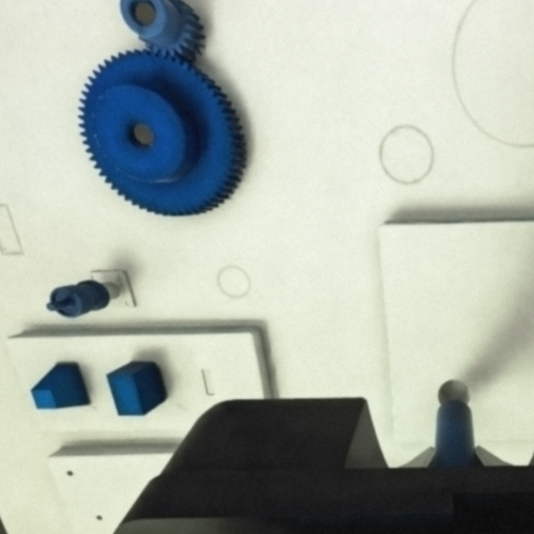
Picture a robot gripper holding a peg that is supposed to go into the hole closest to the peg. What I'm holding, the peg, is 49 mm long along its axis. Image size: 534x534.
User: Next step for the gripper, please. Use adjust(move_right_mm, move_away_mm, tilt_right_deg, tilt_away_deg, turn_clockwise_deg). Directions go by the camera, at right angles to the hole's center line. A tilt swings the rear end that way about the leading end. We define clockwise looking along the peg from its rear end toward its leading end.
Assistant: adjust(-0.1, -1.9, 0, -2, 0)
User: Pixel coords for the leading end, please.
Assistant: [454, 414]
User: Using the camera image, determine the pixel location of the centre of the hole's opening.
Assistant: [453, 395]
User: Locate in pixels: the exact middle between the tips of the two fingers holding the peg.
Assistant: [453, 455]
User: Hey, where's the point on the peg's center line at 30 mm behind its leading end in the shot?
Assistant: [454, 455]
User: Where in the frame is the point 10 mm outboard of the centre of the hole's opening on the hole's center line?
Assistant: [453, 405]
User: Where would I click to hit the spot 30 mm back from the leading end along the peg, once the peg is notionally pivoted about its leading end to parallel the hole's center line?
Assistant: [455, 453]
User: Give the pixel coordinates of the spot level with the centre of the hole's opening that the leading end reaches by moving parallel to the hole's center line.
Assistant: [453, 399]
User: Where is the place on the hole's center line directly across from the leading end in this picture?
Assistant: [454, 410]
